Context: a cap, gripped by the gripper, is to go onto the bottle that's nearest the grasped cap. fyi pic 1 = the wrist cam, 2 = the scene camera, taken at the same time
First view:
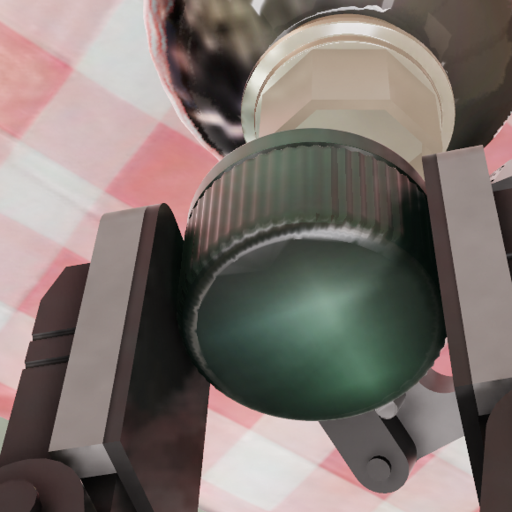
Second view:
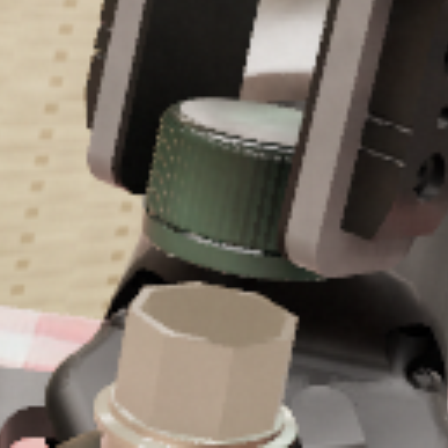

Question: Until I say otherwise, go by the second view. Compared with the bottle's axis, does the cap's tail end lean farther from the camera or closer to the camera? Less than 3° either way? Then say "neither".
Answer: neither
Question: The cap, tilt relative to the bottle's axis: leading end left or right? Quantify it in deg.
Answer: 1° left
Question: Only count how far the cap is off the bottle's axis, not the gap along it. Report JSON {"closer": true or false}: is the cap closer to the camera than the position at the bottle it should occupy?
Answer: {"closer": true}
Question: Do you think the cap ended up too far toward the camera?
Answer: Yes
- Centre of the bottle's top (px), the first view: (349, 179)
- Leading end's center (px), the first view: (313, 233)
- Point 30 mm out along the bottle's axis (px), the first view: (353, 331)
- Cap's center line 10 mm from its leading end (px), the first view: (313, 287)
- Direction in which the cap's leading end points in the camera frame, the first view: [-0.02, -0.61, 0.79]
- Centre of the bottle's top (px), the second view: (214, 313)
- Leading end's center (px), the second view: (247, 244)
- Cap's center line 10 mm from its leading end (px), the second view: (260, 174)
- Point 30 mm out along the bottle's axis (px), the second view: (249, 107)
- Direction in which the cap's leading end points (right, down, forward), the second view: [-0.19, 0.98, 0.07]
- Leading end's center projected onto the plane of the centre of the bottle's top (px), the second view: (233, 324)
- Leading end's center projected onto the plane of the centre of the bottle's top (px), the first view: (314, 180)
